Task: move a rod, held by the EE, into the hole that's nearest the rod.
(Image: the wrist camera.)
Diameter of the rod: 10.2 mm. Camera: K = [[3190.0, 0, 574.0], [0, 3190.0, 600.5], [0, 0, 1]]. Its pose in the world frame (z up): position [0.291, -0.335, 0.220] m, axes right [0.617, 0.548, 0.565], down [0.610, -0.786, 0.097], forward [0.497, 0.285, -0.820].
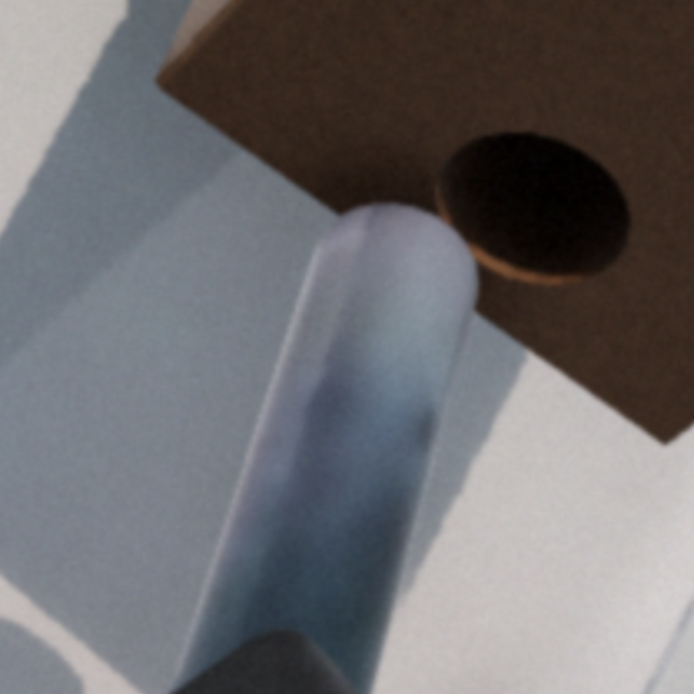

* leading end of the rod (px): (399, 262)
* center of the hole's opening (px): (532, 210)
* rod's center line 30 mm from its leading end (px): (299, 600)
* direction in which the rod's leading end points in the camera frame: [0.14, -0.69, 0.71]
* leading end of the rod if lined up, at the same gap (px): (524, 236)
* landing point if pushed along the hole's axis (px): (409, 237)
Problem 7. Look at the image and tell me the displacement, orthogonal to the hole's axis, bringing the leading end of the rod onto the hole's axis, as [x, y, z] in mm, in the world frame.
[2.1, 4.0, 7.4]
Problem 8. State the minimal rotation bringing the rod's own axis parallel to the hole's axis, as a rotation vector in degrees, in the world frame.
[6, 1, 1]
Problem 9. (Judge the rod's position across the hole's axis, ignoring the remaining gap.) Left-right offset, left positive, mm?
7 mm
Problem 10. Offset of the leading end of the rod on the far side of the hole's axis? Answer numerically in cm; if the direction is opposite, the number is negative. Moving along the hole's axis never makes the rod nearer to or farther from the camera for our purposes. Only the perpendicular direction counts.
0.6
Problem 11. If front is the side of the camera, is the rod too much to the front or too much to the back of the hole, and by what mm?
Too much to the back, 6 mm.
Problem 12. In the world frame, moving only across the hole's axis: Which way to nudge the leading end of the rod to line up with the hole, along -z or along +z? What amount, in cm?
+z, 0.7 cm
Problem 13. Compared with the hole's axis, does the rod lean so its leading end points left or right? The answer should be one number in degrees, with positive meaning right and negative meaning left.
-2
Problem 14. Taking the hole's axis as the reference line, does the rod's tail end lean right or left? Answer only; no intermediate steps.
right
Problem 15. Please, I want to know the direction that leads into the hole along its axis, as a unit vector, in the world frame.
[0.00, 0.88, -0.48]
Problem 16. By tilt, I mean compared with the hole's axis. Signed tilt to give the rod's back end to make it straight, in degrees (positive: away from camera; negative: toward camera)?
+6°
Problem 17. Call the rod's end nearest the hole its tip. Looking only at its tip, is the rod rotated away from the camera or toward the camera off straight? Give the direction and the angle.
Away from the camera, 6°
